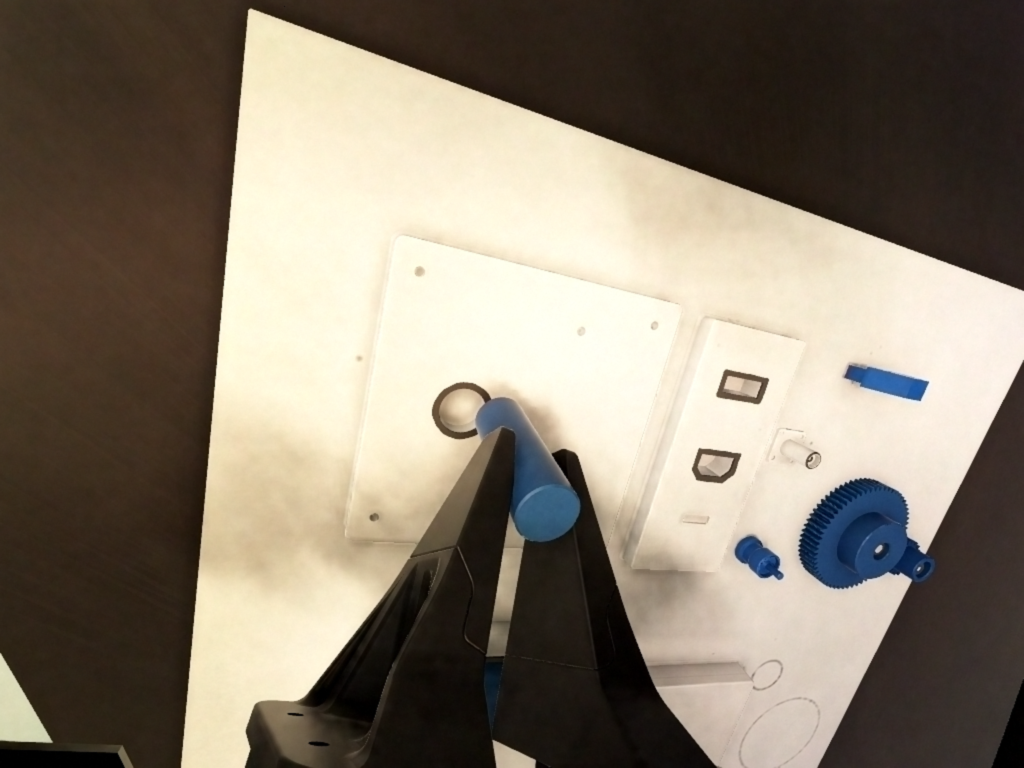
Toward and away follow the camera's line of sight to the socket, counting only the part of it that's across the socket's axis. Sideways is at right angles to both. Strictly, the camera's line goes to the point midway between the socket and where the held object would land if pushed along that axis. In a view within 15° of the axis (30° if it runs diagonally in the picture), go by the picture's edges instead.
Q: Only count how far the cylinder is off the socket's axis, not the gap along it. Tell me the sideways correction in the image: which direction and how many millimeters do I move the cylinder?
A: Left, 9.5 mm
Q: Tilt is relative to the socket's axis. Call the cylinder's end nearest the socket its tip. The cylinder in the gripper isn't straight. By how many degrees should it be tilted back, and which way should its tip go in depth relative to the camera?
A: 5°, tip away from the camera
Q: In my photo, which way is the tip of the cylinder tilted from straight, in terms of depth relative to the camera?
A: Toward the camera
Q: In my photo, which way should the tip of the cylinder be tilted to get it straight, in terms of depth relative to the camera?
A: Away from the camera
